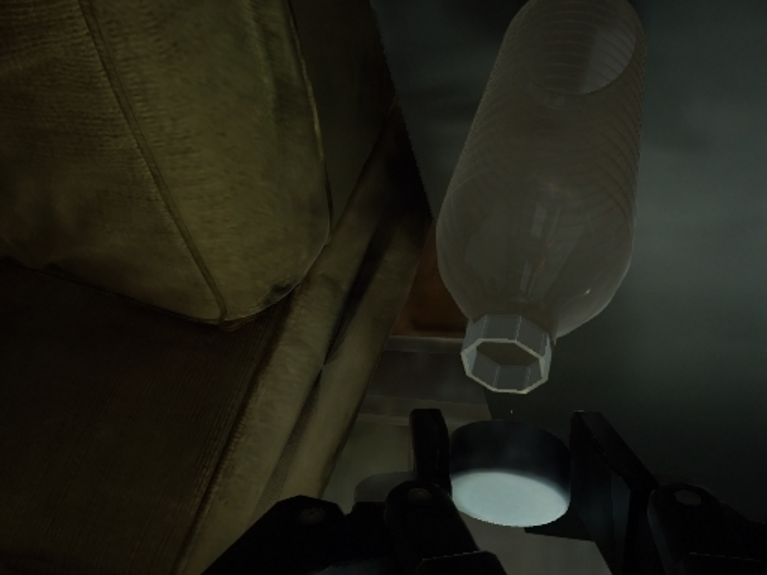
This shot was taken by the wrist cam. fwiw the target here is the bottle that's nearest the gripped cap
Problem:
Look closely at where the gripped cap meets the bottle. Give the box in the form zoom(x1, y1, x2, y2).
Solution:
zoom(400, 240, 680, 520)
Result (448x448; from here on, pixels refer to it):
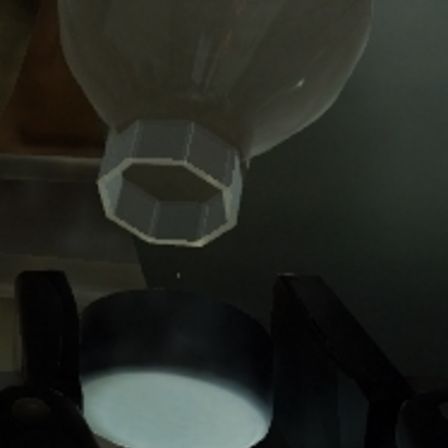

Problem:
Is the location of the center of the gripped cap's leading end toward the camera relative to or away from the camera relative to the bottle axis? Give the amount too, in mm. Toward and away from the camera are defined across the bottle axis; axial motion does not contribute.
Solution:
toward, 2.5 mm

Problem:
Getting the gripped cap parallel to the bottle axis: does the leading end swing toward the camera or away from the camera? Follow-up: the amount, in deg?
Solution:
away, 3 deg

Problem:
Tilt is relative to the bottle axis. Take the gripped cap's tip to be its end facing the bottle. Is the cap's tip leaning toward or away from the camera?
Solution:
It's leaning toward the camera.

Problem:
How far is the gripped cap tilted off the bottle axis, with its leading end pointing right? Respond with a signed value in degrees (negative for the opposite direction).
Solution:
-4

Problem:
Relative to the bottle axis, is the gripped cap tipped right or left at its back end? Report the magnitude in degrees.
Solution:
right, 4 deg
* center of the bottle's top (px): [165, 203]
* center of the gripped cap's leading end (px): [172, 339]
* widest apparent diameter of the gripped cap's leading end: 200 px
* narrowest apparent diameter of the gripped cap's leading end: 96 px
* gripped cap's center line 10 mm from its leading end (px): [166, 399]
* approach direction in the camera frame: [0.27, -0.69, 0.67]

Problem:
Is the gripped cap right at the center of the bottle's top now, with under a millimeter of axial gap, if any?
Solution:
no
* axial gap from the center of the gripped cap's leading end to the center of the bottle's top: 27.6 mm
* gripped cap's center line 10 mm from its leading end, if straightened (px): [162, 396]
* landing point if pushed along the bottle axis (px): [197, 201]
